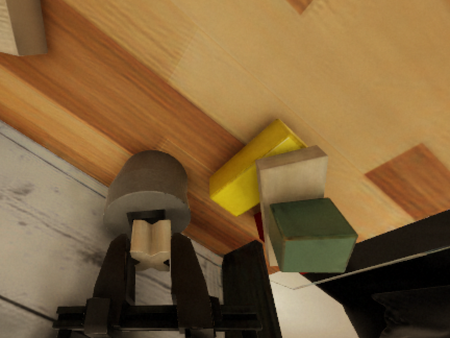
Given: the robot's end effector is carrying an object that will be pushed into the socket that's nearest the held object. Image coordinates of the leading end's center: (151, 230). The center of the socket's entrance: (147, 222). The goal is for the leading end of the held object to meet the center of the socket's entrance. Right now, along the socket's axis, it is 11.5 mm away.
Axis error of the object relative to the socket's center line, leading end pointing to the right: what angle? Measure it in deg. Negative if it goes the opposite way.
4
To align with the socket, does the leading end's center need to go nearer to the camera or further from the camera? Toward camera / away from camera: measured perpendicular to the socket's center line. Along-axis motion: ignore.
further
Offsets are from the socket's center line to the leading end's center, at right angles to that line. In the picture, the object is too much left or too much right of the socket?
Too much right
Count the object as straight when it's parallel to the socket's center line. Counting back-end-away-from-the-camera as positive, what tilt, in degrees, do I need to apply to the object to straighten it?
5 degrees
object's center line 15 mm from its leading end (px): (151, 249)
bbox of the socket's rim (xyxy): [125, 209, 165, 233]
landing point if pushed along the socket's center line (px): (151, 217)
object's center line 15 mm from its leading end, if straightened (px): (152, 250)
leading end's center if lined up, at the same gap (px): (147, 235)
